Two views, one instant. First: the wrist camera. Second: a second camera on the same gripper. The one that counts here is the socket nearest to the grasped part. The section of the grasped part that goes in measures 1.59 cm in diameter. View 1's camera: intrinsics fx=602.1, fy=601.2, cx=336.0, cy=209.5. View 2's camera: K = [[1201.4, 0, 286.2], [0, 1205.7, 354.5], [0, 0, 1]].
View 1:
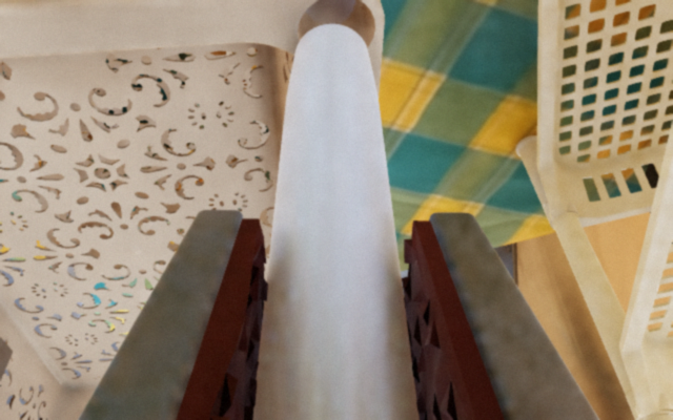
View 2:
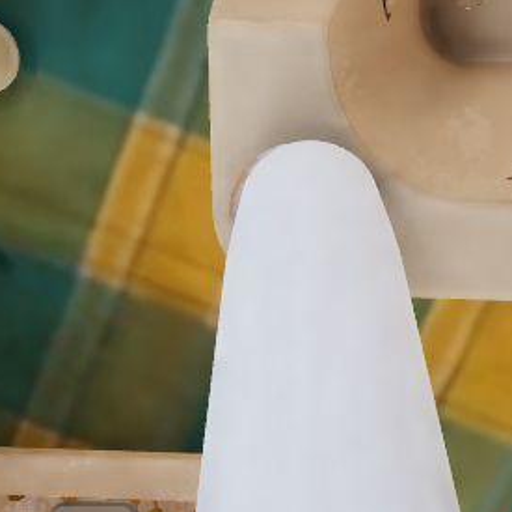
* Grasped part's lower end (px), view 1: [331, 57]
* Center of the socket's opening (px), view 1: [336, 31]
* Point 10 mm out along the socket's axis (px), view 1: [342, 59]
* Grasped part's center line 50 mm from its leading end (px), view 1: [333, 224]
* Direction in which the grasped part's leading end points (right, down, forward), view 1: [-0.01, -0.67, 0.74]
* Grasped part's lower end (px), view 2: [309, 206]
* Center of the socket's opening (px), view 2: [299, 214]
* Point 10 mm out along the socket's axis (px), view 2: [290, 235]
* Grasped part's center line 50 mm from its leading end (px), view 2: [323, 455]
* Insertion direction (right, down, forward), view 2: [0.11, -0.34, 0.93]
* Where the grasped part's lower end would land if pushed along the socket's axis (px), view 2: [314, 194]
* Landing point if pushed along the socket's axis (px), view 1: [328, 40]
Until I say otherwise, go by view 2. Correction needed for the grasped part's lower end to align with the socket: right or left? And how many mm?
Left, 1.7 mm
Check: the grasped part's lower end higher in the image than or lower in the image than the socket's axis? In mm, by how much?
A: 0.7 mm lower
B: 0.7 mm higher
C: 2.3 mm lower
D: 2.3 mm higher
D
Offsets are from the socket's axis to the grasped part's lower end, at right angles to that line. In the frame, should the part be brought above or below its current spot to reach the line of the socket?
Below
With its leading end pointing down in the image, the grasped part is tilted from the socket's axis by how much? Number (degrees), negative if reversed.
-8
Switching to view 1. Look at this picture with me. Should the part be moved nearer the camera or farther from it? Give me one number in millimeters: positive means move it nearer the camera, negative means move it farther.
+1.9 mm
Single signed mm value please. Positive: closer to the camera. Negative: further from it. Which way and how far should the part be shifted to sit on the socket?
1.9
